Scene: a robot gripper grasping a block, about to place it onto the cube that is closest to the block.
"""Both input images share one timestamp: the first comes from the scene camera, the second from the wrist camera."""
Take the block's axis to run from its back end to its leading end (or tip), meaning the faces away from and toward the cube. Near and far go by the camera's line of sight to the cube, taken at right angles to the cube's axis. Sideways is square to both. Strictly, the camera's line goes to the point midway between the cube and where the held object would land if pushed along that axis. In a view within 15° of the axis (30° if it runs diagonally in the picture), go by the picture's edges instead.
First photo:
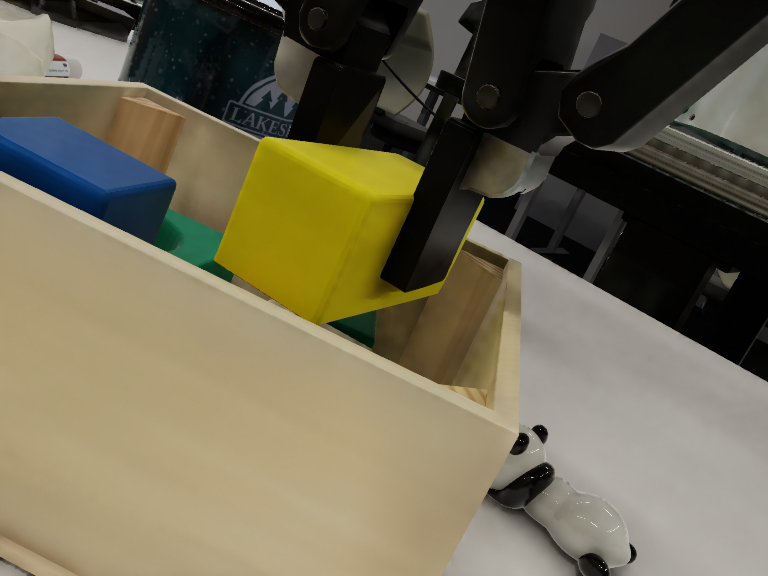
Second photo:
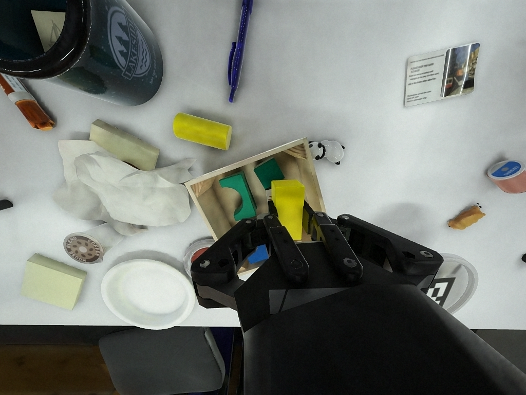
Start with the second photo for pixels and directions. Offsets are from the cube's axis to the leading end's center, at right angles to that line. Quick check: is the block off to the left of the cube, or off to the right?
It's off to the right.
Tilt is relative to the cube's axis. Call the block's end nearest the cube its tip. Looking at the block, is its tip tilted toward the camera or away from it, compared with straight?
toward
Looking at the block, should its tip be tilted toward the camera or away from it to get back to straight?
away
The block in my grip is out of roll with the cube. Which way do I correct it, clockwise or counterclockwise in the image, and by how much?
Counterclockwise, by 9°.
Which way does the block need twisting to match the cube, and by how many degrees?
Counterclockwise, 9°
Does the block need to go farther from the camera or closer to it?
Closer to the camera, by 3 mm.
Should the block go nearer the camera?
Yes
